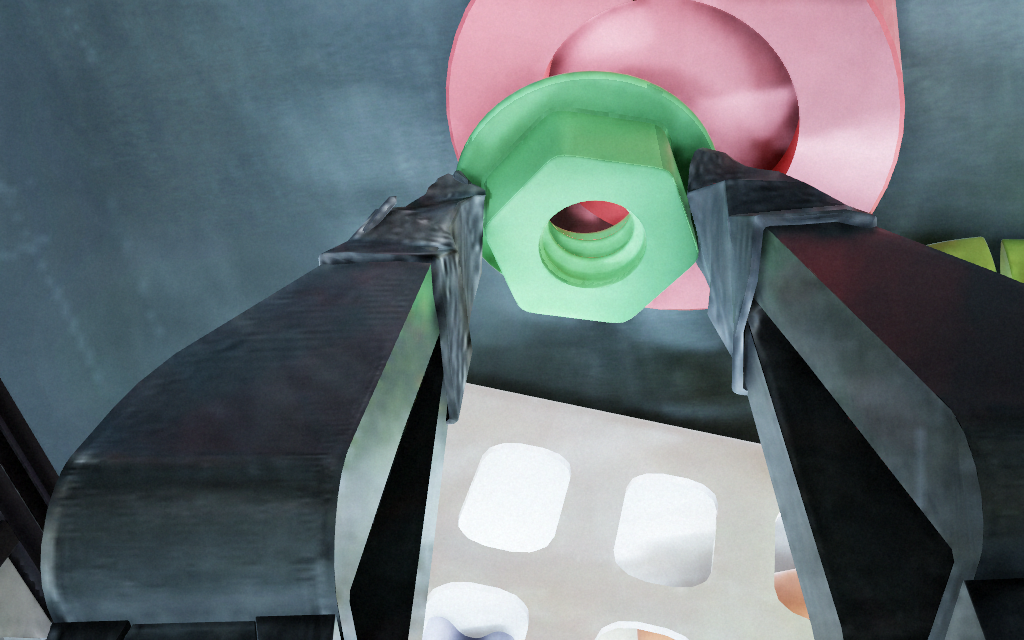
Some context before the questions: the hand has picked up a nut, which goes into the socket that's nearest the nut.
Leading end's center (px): (586, 186)
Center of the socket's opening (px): (664, 125)
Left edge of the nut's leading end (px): (456, 164)
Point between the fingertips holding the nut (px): (581, 184)
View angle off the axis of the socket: 27 deg
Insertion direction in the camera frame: [0.22, -0.57, 0.79]
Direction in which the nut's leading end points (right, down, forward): [-0.01, -0.64, 0.77]
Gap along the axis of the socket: 13.0 mm
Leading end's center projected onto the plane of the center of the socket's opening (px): (602, 141)
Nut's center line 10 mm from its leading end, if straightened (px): (572, 225)
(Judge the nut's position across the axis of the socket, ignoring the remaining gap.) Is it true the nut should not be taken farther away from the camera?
Yes
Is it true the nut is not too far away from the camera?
No
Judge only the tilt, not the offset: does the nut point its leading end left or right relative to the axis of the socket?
Left
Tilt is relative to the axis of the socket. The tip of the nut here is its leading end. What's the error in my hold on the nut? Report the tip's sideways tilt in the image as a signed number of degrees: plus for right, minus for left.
-14°
